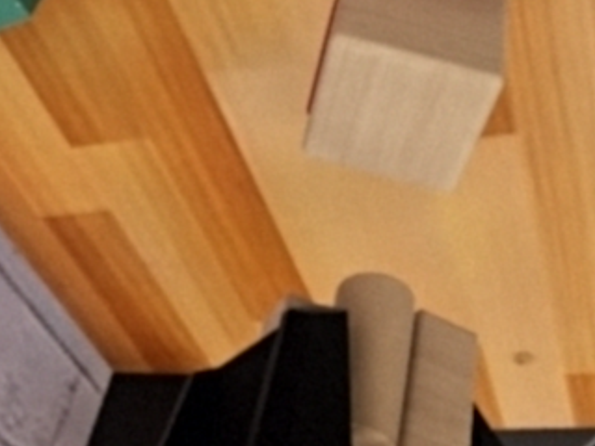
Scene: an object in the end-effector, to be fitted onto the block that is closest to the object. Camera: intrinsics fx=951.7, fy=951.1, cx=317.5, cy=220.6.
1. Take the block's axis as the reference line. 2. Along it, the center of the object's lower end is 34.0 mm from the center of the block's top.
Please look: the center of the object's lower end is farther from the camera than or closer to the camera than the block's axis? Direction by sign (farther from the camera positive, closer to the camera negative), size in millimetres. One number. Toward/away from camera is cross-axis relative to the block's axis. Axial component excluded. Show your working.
Leading end at [369, 326], block at [396, 123]
Gap along the axis ≈ 34.0 mm
Pushed straight on, it lands at [390, 175]
Its miss has a component of 53.0 px farther from the camera
Scale that way ≈ 4.06 px/mm
Offset = 53.0 / 4.06 = 13.1 mm
Final answer: 13.1
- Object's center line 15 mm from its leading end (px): [355, 409]
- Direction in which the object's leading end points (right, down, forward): [0.17, -0.75, 0.63]
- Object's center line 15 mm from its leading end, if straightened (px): [357, 408]
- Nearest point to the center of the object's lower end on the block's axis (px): [374, 275]
